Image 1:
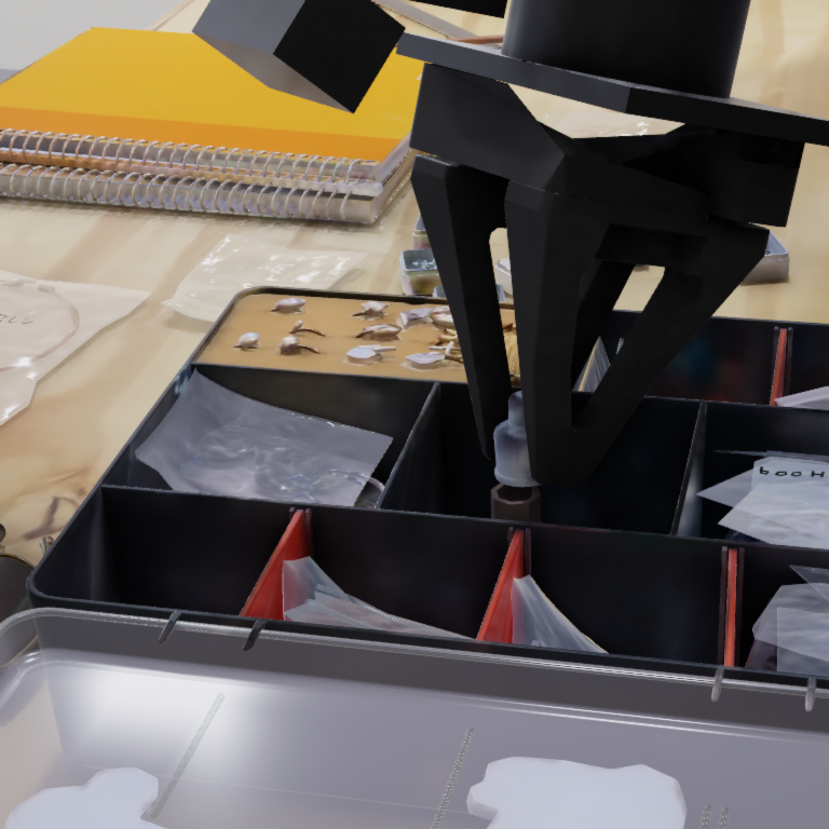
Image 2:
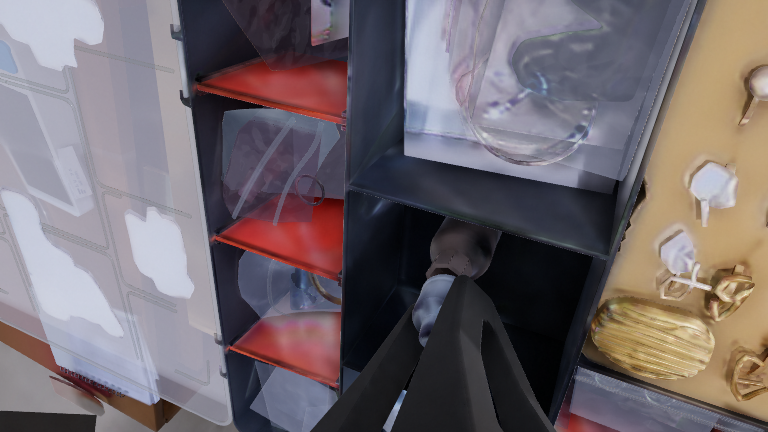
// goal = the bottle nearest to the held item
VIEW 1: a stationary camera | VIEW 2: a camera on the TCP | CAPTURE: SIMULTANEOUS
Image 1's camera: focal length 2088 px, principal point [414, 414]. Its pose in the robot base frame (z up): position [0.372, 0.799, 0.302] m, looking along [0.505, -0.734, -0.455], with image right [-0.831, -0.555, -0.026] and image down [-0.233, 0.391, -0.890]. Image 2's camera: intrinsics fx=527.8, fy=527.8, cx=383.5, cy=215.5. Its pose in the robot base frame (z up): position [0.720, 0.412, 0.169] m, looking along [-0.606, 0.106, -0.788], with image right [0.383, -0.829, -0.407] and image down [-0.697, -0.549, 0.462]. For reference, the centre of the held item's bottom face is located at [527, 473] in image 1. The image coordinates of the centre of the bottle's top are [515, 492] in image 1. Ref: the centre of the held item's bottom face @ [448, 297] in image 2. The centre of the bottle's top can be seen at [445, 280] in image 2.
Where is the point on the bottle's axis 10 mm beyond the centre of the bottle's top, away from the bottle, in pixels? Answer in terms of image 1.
[515, 457]
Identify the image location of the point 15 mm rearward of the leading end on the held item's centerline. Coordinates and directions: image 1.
[523, 419]
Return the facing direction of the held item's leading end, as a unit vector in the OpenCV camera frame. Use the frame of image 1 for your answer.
[0.09, 0.92, 0.39]
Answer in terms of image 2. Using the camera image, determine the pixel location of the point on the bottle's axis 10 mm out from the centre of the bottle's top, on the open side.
[434, 299]
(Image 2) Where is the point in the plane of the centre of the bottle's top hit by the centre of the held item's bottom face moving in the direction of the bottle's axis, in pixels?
[453, 289]
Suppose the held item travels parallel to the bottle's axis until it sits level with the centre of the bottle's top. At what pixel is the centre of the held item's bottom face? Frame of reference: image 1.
[527, 487]
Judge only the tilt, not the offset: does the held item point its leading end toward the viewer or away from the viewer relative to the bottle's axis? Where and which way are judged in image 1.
Toward
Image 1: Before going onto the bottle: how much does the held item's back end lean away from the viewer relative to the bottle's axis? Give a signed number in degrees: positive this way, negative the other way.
4
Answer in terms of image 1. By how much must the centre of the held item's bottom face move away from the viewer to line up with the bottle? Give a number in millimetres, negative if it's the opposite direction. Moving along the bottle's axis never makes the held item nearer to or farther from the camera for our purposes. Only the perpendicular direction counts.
-2
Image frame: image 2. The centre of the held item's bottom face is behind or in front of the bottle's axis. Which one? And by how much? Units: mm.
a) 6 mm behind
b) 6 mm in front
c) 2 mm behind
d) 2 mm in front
c
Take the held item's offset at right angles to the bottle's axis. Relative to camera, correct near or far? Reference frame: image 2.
Near
